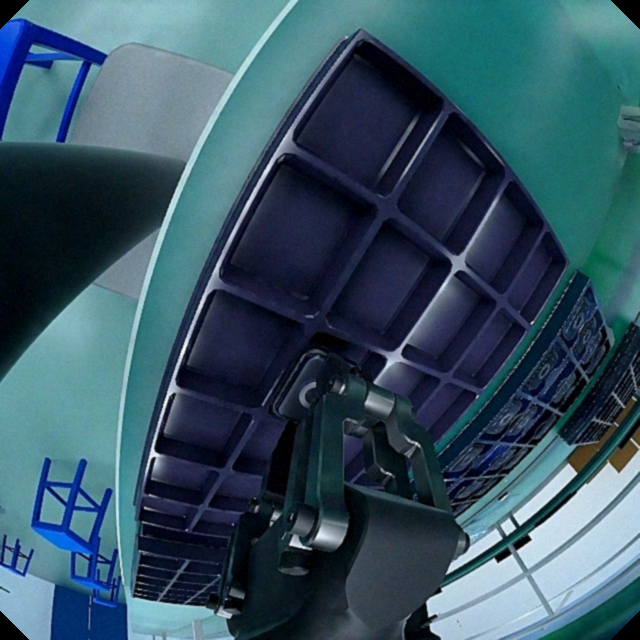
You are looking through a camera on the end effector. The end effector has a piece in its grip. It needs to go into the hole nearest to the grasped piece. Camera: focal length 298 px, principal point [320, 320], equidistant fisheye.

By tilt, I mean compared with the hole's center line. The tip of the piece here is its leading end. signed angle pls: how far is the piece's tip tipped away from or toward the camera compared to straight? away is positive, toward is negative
+10°
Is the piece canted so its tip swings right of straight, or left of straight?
Right
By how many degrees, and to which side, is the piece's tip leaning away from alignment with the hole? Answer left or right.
7 degrees, right
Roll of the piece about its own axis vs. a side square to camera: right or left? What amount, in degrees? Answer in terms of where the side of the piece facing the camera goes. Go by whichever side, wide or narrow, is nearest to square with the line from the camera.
34 degrees right
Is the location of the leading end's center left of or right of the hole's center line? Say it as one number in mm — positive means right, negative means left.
-6.8
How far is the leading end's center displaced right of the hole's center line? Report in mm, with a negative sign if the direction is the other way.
-6.8
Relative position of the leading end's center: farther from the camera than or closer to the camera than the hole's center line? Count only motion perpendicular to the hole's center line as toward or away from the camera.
closer
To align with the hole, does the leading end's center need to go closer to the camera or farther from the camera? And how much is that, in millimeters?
10.5 mm farther
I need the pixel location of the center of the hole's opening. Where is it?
[327, 387]
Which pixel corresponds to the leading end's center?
[315, 386]
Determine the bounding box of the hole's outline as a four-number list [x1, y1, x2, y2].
[264, 328, 390, 429]
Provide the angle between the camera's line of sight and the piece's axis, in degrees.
34
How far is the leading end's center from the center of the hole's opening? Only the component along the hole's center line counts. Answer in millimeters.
6.7 mm
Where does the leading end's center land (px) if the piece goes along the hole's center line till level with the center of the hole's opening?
[312, 379]
